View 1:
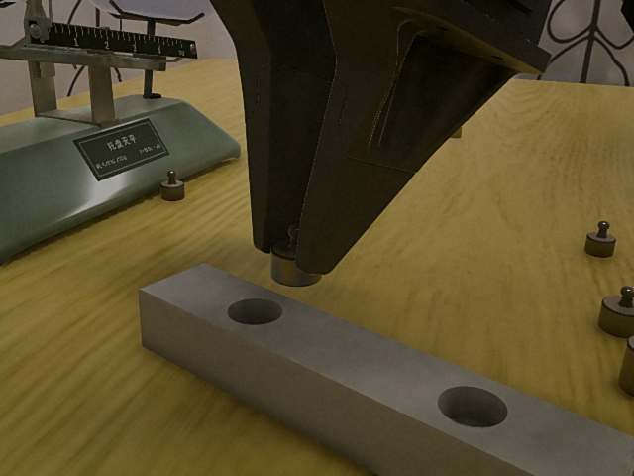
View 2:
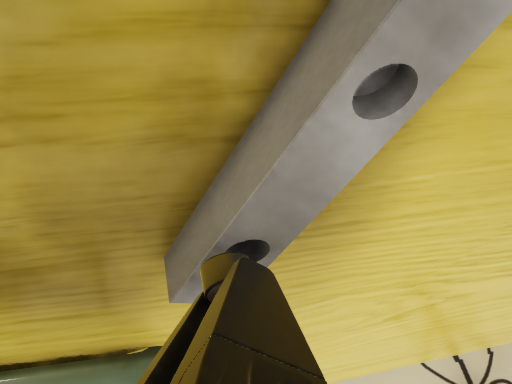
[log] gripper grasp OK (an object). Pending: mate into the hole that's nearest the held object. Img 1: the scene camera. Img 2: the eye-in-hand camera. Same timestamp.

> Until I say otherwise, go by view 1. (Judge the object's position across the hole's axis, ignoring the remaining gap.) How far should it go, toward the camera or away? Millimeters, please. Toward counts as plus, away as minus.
+5.8 mm
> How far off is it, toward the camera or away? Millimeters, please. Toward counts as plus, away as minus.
-5.8 mm
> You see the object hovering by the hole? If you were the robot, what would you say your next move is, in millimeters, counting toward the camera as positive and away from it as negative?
+5.8 mm
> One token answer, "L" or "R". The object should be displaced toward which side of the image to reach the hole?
L
